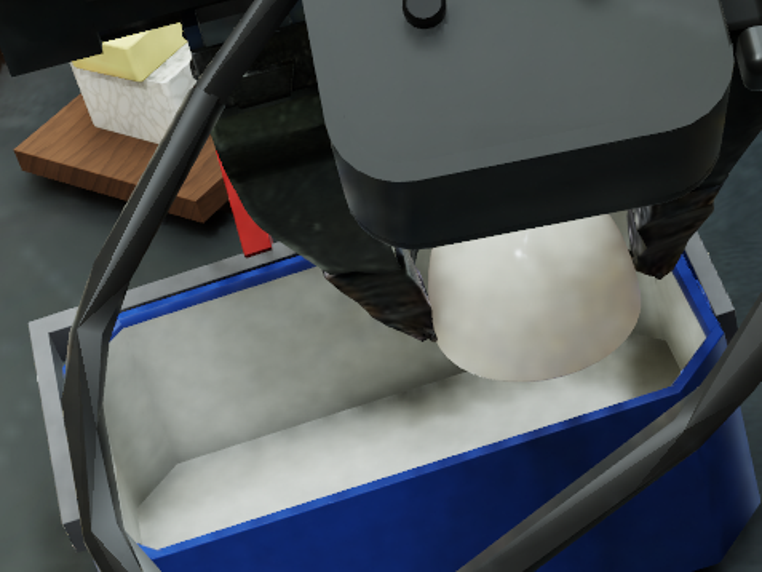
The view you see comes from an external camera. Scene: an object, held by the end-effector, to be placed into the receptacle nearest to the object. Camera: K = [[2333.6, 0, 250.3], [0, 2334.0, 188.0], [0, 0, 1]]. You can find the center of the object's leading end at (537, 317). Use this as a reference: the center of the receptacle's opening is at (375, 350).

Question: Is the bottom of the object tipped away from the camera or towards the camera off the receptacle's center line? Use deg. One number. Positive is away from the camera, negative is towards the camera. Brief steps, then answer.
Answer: Bottom at (537, 317)
20 mm back along its center line: (520, 233)
If it were straight, that would be at (514, 233)
The difference has a component of 1.9 px towards the camera
At about 3.25 px/mm, that's 1.9 / 3.25 = 0.6 mm
Its rear end leans asin(0.6 / 20) = 2° that way, so its bottom points away from the camera
So: 2
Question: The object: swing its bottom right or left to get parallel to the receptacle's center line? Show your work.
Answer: Bottom at (537, 317)
20 mm back along its center line: (520, 233)
If it were straight, that would be at (514, 233)
The difference has a component of 6.0 px right
At about 5.53 px/mm, that's 6.0 / 5.53 = 1.1 mm
Its rear end leans asin(1.1 / 20) = 3° that way, so its bottom points left
So: Right
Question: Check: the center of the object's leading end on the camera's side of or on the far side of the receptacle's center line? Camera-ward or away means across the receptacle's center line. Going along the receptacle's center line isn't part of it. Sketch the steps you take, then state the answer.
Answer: Bottom at (537, 317), receptacle at (375, 350)
Gap along the axis ≈ 2.7 mm
Pushed straight in, it lands at (540, 328)
Its miss has a component of 25.0 px towards the camera
Scale that way ≈ 3.28 px/mm
Offset = 25.0 / 3.28 = 7.6 mm
So: Camera's side
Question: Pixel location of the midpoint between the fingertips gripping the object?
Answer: (531, 295)
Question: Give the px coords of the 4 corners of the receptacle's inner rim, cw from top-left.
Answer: (70, 335), (617, 160), (726, 367), (100, 565)
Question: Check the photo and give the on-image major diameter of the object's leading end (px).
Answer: 210 px
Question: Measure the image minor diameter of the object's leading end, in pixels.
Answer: 133 px
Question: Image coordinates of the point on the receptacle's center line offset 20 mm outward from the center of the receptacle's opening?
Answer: (348, 269)
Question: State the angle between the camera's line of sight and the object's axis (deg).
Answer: 50 degrees
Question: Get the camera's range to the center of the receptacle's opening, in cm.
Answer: 44.7 cm
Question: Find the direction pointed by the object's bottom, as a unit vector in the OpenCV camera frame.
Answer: [0.22, 0.79, 0.57]
